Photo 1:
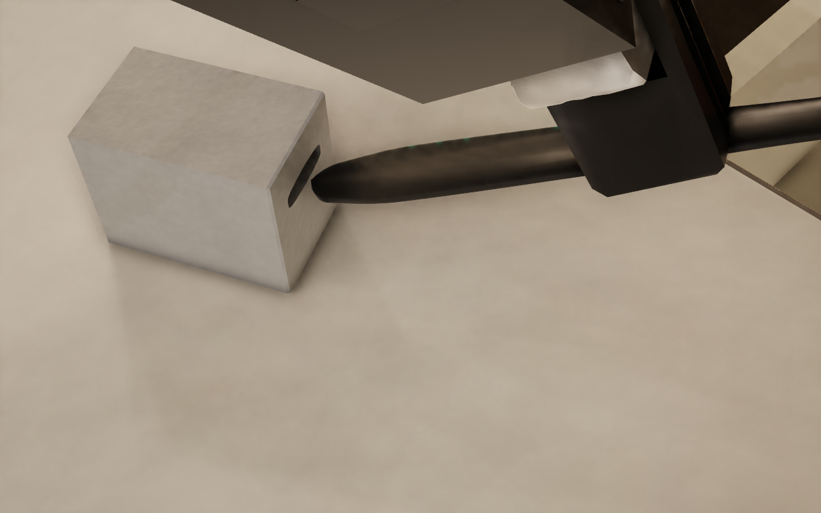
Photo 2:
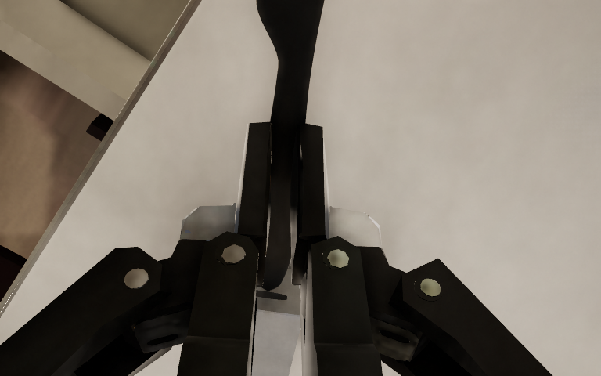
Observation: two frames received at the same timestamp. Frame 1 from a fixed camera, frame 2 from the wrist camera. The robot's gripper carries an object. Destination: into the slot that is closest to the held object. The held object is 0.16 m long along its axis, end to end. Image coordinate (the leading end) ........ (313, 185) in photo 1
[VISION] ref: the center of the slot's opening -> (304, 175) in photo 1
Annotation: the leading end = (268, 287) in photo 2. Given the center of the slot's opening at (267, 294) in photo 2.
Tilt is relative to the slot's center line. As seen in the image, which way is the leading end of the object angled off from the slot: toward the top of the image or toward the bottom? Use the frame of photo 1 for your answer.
bottom
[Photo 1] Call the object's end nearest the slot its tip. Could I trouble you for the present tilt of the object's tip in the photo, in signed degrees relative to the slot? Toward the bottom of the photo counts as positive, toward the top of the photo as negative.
+19°
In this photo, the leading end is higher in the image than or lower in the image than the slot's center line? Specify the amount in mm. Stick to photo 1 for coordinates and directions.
1 mm lower
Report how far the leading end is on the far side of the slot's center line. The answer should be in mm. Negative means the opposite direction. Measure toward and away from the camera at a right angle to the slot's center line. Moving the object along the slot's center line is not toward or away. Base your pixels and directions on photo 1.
1
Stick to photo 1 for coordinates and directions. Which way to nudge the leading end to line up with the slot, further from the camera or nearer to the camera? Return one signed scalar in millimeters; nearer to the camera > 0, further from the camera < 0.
1
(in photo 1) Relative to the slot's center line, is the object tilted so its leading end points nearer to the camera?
no
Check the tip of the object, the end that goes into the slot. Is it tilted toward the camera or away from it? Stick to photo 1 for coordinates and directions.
Away from it
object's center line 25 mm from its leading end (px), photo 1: (437, 168)
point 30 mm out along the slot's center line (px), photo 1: (462, 216)
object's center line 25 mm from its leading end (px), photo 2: (272, 242)
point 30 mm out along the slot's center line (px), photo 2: (283, 218)
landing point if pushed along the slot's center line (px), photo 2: (267, 291)
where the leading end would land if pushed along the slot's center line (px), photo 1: (305, 183)
